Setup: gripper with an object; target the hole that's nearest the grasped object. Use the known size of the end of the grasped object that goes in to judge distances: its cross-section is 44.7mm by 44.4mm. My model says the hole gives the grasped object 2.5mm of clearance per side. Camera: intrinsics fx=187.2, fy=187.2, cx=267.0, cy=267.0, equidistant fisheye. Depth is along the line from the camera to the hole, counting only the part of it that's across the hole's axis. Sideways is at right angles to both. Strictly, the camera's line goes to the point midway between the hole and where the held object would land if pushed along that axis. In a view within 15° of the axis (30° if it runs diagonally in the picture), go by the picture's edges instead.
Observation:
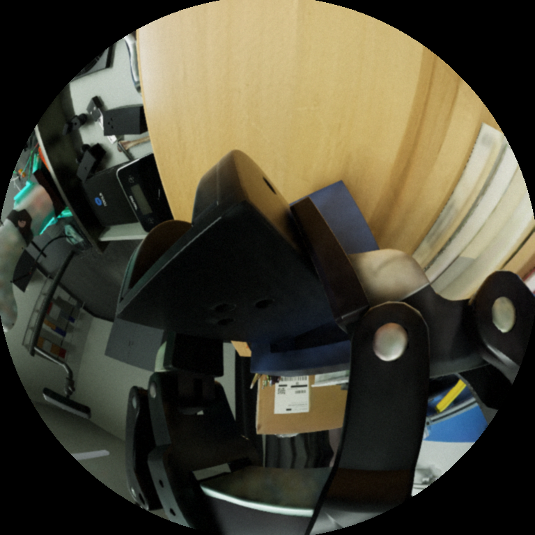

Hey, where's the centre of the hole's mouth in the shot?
[308, 304]

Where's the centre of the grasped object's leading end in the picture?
[297, 293]

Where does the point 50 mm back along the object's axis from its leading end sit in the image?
[240, 255]

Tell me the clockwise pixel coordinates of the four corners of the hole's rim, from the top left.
[271, 280], [341, 255], [359, 337], [270, 353]

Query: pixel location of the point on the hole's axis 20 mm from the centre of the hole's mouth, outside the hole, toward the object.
[291, 289]

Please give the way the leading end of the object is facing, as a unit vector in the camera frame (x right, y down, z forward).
[0.53, 0.38, 0.76]

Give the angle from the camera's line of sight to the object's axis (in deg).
28°

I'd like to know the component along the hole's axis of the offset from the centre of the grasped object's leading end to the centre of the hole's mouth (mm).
5.6 mm

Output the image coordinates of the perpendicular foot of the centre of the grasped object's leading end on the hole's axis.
[304, 300]

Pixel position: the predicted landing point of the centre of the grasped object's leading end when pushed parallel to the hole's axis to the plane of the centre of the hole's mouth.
[302, 297]

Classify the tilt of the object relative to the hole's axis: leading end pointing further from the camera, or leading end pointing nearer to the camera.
further

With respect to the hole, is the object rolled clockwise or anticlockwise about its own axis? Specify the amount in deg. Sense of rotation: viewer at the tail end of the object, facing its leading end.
anticlockwise, 11°

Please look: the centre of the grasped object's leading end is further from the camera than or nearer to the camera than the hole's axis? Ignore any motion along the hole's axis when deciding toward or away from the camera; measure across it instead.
further

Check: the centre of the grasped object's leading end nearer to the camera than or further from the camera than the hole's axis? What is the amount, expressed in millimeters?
further, 6.2 mm

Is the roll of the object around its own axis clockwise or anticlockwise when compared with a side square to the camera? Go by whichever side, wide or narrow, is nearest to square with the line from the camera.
clockwise

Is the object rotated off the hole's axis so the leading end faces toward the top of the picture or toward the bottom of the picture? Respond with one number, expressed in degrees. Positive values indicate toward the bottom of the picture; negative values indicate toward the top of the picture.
-4

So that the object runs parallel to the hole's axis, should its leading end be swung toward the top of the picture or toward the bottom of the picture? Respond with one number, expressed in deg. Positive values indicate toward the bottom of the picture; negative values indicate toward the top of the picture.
4
